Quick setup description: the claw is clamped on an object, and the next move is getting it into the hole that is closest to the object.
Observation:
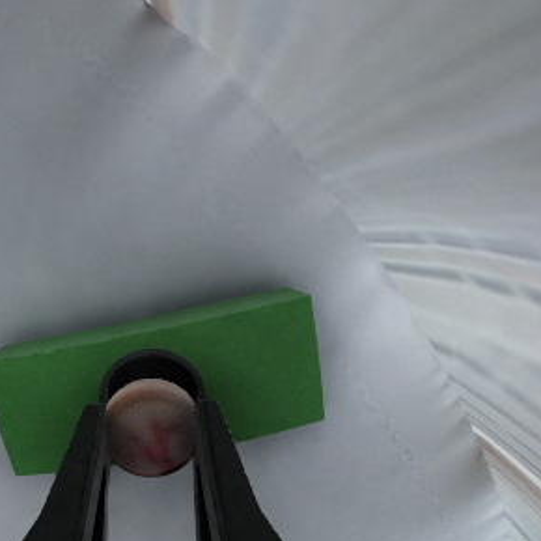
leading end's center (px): (151, 422)
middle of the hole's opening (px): (152, 400)
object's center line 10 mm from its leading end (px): (151, 436)
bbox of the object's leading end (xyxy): [104, 377, 198, 463]
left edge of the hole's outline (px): (105, 397)
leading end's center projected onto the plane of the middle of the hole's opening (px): (152, 405)

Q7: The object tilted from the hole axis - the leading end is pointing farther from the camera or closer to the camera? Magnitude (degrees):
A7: 4° farther

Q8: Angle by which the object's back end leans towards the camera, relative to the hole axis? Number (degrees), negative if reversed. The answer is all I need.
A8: 4

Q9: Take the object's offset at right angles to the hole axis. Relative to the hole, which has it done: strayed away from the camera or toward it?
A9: away

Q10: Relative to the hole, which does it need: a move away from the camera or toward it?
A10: toward
